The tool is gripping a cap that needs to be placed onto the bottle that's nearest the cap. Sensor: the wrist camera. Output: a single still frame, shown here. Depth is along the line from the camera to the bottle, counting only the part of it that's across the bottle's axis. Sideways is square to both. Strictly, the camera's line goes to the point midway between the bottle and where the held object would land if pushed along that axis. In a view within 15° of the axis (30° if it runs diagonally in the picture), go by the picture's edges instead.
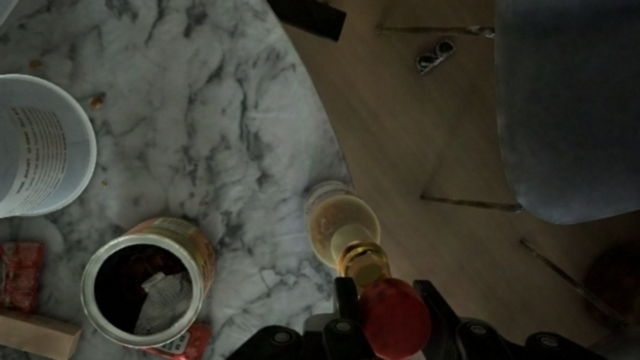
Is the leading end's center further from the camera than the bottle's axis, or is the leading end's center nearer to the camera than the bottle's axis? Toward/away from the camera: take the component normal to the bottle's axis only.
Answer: nearer
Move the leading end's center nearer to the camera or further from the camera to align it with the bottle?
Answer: further
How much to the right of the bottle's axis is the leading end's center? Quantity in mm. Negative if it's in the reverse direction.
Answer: 0.0
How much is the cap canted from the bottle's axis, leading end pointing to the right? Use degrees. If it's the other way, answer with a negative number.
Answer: 1.1
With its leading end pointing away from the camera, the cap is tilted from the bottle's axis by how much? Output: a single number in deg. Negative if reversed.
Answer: -1.0
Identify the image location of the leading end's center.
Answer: [388, 309]
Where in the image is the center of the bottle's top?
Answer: [372, 280]
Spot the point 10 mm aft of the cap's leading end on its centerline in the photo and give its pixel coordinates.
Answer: [395, 322]
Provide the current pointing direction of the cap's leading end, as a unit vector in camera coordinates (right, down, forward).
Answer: [-0.07, -0.14, 0.99]
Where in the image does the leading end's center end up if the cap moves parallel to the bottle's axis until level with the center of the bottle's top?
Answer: [370, 277]
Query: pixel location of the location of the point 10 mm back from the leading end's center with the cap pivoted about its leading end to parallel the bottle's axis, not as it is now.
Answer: [395, 321]
